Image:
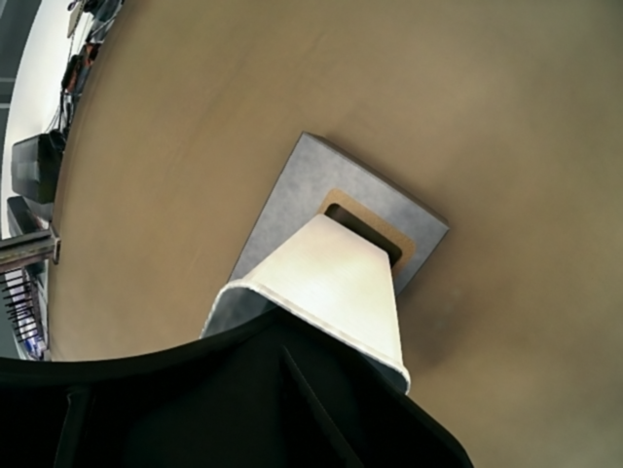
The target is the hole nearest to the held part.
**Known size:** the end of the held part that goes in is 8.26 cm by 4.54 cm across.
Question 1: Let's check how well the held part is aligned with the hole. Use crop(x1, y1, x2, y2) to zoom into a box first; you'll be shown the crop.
crop(220, 140, 530, 450)
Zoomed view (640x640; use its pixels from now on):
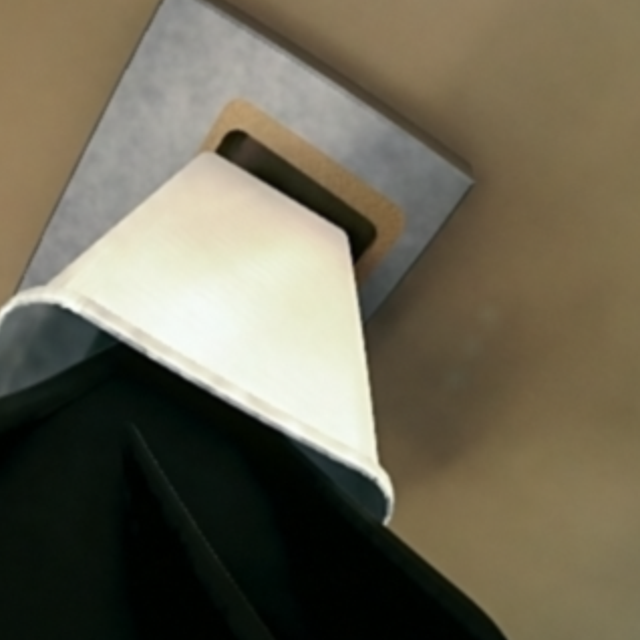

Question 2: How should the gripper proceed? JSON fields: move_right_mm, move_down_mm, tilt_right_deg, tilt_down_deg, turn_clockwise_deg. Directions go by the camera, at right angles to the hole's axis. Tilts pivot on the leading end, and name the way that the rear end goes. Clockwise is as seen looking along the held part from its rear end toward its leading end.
{"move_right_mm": 3.6, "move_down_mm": -1.7, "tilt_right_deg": -11, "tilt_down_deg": -5, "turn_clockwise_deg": 1}

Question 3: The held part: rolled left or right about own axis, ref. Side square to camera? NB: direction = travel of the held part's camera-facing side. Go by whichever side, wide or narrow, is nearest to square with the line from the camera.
right
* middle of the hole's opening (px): (224, 297)
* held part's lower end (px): (202, 310)
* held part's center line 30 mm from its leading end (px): (176, 368)
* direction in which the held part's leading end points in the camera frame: [0.22, -0.29, 0.93]
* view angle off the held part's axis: 30 degrees
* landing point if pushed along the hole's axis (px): (212, 300)
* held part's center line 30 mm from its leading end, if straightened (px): (153, 354)
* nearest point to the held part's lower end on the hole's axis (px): (214, 306)
